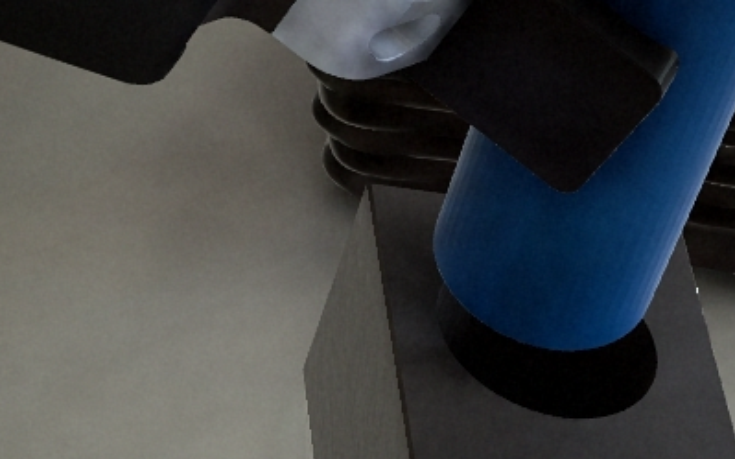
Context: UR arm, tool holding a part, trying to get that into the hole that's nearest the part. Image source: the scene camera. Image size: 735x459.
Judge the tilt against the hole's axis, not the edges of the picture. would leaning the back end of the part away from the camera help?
yes
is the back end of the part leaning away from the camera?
no
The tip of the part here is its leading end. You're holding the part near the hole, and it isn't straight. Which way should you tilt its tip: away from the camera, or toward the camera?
toward
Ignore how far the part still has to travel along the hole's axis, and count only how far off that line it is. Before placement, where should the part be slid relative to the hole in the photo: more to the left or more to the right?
It should be slid more to the right.
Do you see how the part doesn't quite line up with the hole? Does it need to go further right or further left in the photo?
It needs to go further right.
